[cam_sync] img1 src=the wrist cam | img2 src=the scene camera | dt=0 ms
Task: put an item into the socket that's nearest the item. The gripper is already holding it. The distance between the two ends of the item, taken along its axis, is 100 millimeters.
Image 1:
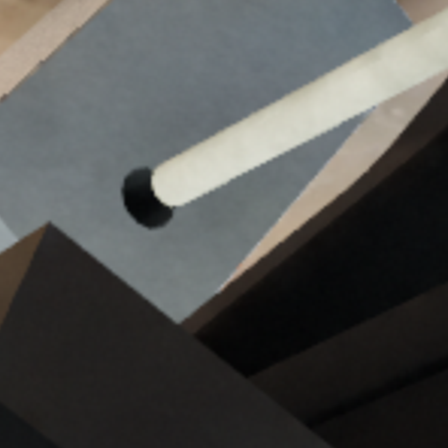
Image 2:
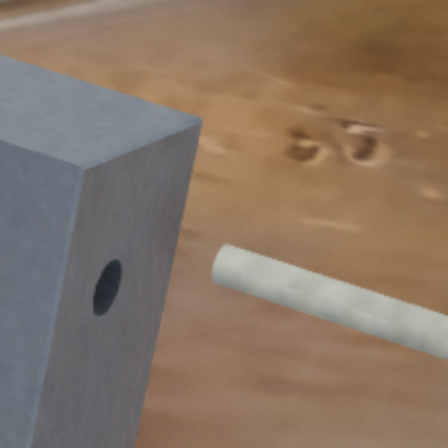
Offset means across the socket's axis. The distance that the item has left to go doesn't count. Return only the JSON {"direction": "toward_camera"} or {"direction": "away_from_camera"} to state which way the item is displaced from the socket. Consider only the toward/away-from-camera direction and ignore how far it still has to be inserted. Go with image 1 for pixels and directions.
{"direction": "toward_camera"}

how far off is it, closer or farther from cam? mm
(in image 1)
closer, 7.1 mm
